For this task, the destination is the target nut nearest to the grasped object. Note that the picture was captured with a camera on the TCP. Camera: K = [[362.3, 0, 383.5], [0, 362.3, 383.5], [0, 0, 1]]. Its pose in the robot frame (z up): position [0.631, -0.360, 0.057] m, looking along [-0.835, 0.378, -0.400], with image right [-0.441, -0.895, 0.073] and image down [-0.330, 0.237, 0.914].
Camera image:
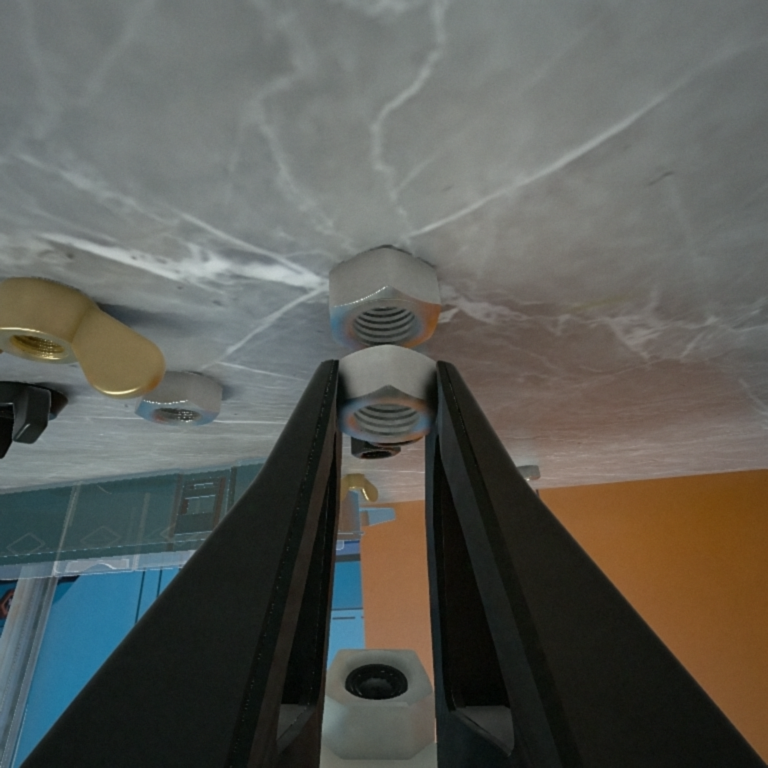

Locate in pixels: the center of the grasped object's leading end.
(386, 375)
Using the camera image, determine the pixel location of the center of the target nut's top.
(384, 329)
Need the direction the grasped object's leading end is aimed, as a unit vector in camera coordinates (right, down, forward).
[0.01, -0.84, 0.54]
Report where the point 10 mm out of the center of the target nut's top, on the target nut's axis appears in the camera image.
(388, 369)
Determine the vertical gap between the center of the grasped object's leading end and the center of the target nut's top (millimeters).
7.8
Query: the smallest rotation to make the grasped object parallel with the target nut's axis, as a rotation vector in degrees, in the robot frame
[0, -10, 0]
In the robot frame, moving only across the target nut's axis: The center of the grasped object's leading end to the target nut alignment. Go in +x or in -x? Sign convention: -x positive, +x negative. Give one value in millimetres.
-6.9
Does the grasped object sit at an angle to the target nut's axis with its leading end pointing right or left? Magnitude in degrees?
4 degrees right
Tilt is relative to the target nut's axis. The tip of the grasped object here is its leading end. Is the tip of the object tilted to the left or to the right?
The tip is tilted to the right.
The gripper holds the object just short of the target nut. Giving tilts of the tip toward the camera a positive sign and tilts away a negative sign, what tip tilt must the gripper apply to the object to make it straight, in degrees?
+9°
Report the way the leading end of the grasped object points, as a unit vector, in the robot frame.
[-0.17, 0.00, -0.98]
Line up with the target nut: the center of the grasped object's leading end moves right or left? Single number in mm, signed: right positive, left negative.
0.4
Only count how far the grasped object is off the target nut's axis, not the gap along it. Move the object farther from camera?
No
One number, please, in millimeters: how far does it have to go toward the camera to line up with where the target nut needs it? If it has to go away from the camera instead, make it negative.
+7.8 mm
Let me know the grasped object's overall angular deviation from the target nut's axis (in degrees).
10
